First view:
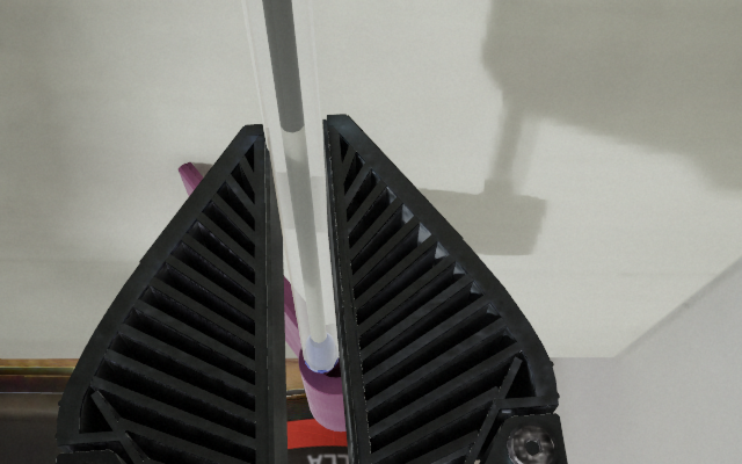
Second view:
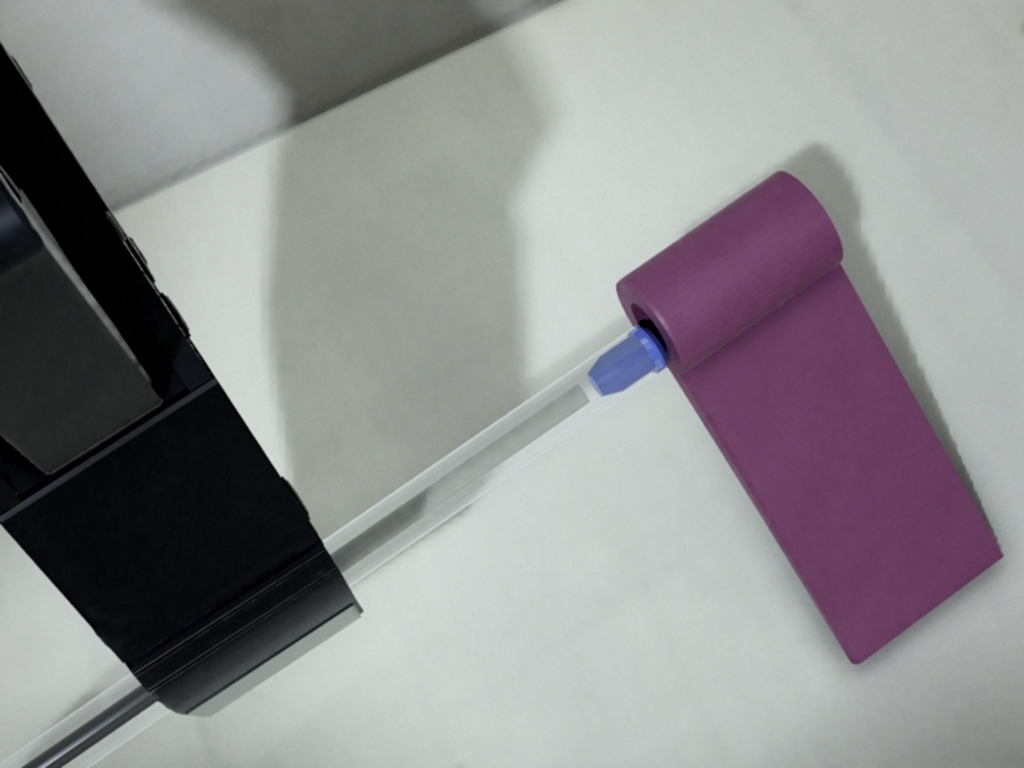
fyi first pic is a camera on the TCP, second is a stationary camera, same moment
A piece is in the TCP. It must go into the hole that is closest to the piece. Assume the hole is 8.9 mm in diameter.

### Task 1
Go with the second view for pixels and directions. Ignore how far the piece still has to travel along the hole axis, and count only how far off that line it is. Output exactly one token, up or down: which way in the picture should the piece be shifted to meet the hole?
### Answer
up
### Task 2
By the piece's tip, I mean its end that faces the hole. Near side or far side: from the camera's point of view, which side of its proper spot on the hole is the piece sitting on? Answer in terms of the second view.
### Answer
Near side
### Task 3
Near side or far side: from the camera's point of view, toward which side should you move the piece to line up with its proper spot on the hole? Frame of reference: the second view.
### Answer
Far side
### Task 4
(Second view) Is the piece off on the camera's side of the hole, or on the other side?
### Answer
the camera's side
